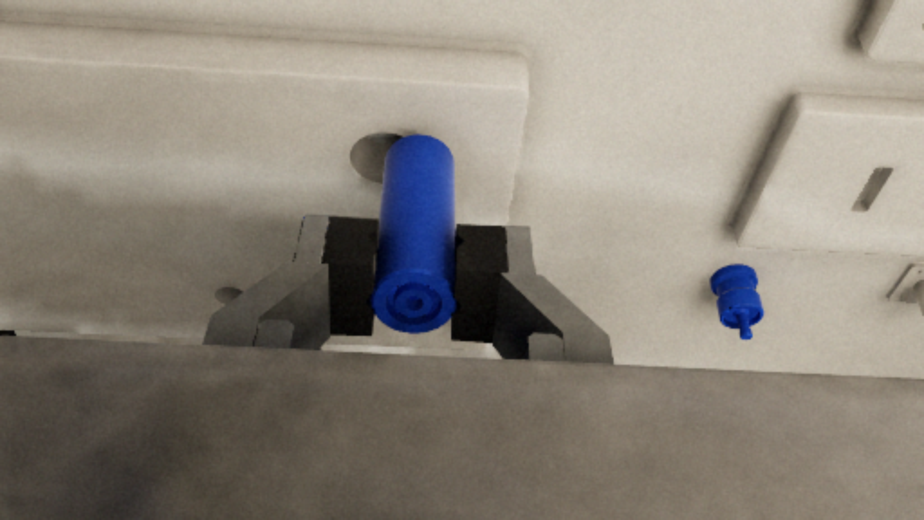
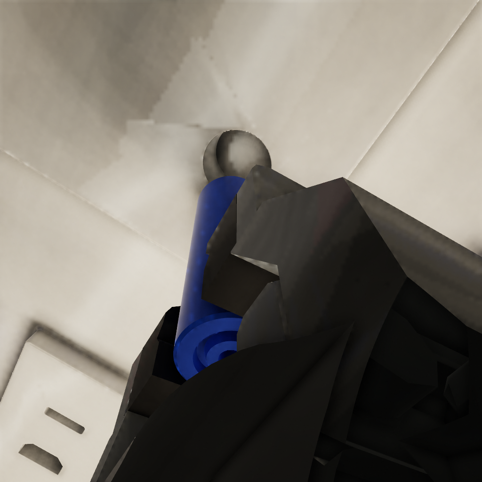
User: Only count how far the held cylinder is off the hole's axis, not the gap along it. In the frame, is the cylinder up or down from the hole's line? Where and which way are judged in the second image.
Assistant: It's down from the line in the frame.

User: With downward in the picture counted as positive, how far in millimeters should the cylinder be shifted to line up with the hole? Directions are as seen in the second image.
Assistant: -8.9 mm

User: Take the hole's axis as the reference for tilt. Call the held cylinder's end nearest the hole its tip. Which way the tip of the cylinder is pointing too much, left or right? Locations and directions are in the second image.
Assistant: It points too much to the left.

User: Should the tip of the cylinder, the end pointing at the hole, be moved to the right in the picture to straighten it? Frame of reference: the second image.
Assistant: Yes

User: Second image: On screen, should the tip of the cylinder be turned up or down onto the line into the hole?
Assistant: down

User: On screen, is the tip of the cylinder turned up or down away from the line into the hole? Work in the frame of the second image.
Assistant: up

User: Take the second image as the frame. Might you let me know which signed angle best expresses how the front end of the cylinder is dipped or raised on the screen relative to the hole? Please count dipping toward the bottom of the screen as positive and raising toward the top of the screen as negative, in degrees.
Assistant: -7°
